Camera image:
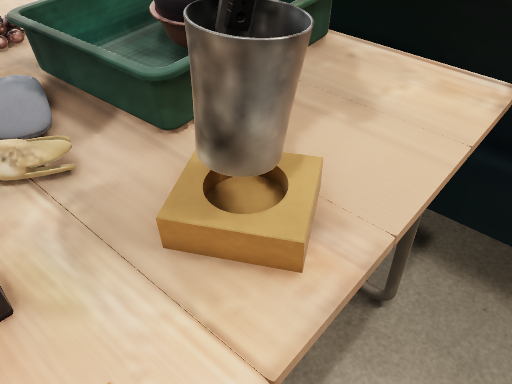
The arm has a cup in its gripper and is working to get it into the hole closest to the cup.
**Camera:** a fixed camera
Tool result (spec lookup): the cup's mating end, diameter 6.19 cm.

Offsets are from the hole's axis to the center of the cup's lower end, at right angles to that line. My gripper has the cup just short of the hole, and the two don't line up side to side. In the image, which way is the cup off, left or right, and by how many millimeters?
Left, 3.4 mm
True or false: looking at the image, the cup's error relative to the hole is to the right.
False
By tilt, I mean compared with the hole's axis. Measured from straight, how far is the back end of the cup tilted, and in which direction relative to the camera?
2°, away from the camera
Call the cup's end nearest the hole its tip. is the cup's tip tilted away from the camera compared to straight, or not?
no
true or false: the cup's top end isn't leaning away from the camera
false
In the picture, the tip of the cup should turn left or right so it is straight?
right
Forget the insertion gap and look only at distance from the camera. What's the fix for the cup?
Move it away from the camera.
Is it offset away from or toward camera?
Toward
